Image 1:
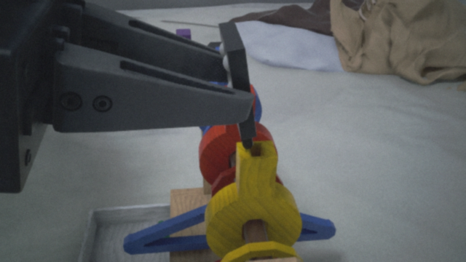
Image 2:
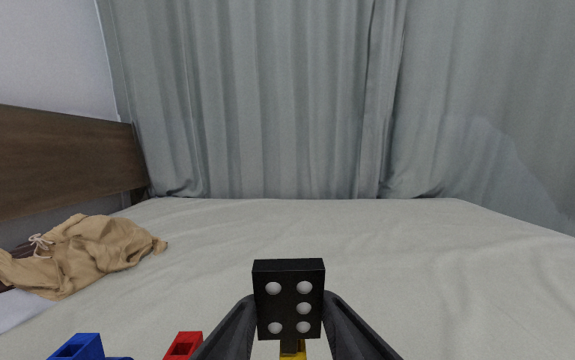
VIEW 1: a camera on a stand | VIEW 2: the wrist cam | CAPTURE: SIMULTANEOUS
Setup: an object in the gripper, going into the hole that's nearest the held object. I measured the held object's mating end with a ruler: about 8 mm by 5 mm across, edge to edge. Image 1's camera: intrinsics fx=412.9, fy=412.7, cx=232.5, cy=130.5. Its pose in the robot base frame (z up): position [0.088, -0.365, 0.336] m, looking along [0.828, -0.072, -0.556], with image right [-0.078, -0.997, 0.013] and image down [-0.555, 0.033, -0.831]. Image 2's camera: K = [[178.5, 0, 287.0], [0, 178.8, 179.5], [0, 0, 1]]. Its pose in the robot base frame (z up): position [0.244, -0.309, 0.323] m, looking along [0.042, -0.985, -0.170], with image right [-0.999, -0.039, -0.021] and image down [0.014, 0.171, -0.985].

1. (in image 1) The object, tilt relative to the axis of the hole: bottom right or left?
Right

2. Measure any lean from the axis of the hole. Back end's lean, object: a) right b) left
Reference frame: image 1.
b

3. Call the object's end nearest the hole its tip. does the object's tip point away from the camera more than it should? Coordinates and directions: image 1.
yes

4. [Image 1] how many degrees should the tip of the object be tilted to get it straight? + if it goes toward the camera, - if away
+2°
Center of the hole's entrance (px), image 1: [256, 149]
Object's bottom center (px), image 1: [247, 145]
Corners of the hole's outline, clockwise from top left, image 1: [247, 143], [262, 143], [265, 155], [251, 156]
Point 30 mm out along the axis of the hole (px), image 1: [259, 94]
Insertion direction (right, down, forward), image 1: [-0.01, 0.83, 0.56]
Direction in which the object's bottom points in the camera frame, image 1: [0.14, 0.81, 0.58]
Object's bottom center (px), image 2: [289, 351]
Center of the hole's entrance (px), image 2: [292, 344]
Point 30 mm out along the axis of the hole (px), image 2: [291, 296]
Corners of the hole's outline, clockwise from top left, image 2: [283, 337], [301, 337], [302, 351], [283, 351]
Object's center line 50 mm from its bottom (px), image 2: [288, 277]
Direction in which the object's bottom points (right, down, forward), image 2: [0.01, 0.95, 0.32]
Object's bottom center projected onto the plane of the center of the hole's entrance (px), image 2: [289, 353]
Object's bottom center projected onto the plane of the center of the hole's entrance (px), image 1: [247, 147]

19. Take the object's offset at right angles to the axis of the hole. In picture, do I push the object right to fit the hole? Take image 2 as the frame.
Yes

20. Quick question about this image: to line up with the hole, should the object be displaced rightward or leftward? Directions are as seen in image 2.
It should be displaced rightward.
